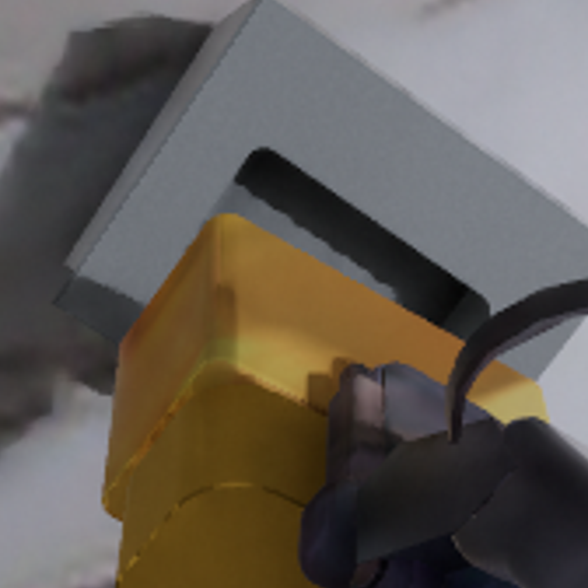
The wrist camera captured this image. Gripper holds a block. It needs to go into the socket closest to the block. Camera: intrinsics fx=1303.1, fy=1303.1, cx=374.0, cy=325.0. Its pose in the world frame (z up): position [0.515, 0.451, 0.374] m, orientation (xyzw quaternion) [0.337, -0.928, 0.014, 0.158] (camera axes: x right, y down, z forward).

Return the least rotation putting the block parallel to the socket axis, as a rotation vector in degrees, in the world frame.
[12, 12, -5]
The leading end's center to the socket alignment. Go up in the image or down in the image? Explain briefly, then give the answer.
Leading end at (336, 373), socket at (336, 285)
Gap along the axis ≈ 87.4 mm
Pushed straight in, it lands at (325, 252)
Its miss has a component of 34.0 px up in the image
Scale that way ≈ 4.28 px/mm
Offset = 34.0 / 4.28 = 7.9 mm
=> Down
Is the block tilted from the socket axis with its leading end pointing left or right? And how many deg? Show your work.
Leading end at (336, 373)
10 mm back along its center line: (339, 410)
If it were straight, that would be at (338, 393)
The difference has a component of 1.2 px right
At about 6.45 px/mm, that's 1.2 / 6.45 = 0.2 mm
Its back end leans asin(0.2 / 10) = 1° that way, so its leading end points left
=> Left, 1 degree
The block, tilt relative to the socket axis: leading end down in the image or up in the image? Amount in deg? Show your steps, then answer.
Leading end at (336, 373)
10 mm back along its center line: (339, 410)
If it were straight, that would be at (338, 393)
The difference has a component of 18.4 px down in the image
At about 6.08 px/mm, that's 18.4 / 6.08 = 3.0 mm
Its back end leans asin(3.0 / 10) = 17° that way, so its leading end points up in the image
=> Up, 17 degrees
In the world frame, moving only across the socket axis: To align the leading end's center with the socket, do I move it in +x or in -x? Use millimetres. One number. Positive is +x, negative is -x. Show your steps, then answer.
Move right ≈ 2.5 mm, along [-0.73, -0.64, 0.25]
Move down in the image ≈ 7.9 mm, along [-0.68, 0.71, -0.19]
x: 2.5 × -0.73 + 7.9 × -0.68 = -7.2 mm
=> -7.2
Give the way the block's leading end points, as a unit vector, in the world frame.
[0.17, -0.49, -0.85]
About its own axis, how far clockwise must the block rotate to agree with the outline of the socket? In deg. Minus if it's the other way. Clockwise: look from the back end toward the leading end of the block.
2
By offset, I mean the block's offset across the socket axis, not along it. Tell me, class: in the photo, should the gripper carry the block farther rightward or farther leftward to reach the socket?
It should carry it farther rightward.
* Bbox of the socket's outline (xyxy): [172, 140, 497, 422]
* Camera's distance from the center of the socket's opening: 29.8 cm
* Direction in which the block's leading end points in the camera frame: [-0.07, -0.56, 0.83]
